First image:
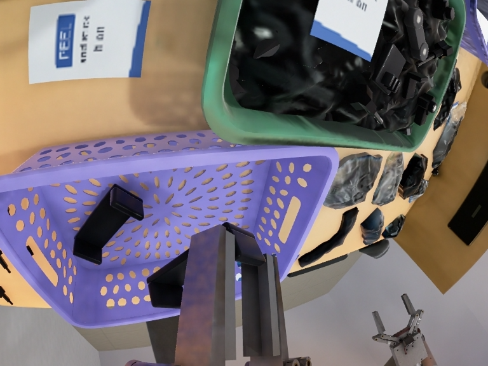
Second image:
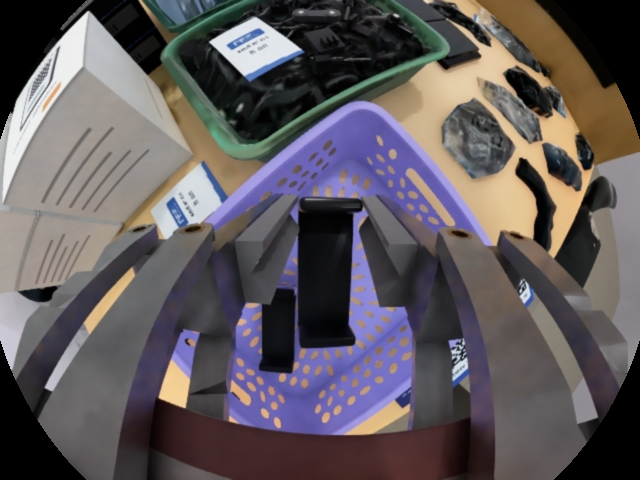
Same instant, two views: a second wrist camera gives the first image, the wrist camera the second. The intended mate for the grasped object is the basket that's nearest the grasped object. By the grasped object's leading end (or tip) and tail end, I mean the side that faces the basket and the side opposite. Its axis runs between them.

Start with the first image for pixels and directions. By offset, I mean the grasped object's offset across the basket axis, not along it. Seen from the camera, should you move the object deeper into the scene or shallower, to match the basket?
Deeper
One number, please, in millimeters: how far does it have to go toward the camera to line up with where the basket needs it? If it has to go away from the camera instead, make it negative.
-18 mm
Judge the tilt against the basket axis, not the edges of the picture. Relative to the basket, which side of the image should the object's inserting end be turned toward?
Left
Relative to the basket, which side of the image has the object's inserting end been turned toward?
Right
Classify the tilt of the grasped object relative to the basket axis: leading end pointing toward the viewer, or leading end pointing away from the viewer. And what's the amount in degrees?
Toward, 7.9 degrees
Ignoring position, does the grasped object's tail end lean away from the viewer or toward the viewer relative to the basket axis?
Away
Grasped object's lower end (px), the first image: [196, 258]
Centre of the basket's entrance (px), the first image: [176, 268]
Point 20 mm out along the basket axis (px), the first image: [183, 292]
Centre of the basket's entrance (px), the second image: [329, 306]
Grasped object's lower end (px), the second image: [324, 269]
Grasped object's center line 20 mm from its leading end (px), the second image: [330, 278]
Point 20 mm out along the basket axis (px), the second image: [332, 315]
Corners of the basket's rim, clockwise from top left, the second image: [139, 308], [365, 100], [503, 275], [294, 455]
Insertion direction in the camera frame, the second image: [-0.04, 0.02, 1.00]
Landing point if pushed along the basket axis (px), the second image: [323, 267]
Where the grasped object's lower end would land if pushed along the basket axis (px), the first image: [193, 249]
